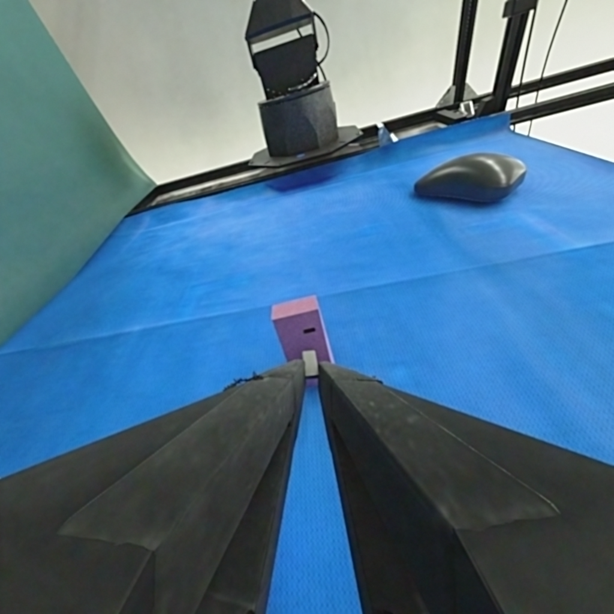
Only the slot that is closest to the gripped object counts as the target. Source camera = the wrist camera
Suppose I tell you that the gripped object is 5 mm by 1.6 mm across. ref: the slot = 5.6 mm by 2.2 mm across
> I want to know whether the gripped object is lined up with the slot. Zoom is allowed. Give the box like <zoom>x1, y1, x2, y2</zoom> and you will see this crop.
<zoom>260, 290, 360, 390</zoom>
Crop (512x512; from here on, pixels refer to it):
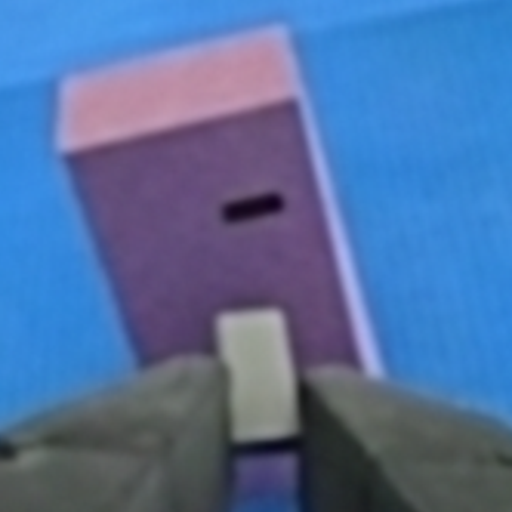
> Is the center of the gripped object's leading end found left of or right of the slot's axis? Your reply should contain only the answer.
Left
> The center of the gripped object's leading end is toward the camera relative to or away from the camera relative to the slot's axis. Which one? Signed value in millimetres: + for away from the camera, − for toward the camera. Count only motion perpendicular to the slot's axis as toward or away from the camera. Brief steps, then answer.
Leading end at (248, 321), slot at (252, 208)
Gap along the axis ≈ 20.8 mm
Pushed straight in, it lands at (228, 170)
Its miss has a component of 40.8 px toward the camera
Scale that way ≈ 9.14 px/mm
Offset = 40.8 / 9.14 = 4.5 mm
Answer: -4.5
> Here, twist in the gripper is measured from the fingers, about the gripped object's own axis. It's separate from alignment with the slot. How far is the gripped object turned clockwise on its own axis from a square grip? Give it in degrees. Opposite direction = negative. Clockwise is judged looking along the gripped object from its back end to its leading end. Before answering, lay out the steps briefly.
Across its leading end, its midline runs from (215, 324) to (281, 318)
Square in the fingers, that would run from (215, 323) to (281, 318)
So it's rolled about 1° counterclockwise
Answer: -1
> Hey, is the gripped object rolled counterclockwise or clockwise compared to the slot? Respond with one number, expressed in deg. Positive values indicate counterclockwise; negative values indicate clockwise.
-11
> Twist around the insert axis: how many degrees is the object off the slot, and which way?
11°, clockwise
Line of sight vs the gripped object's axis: 40°
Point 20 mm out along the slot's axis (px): (274, 355)
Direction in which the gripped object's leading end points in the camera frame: [-0.09, -0.49, 0.87]
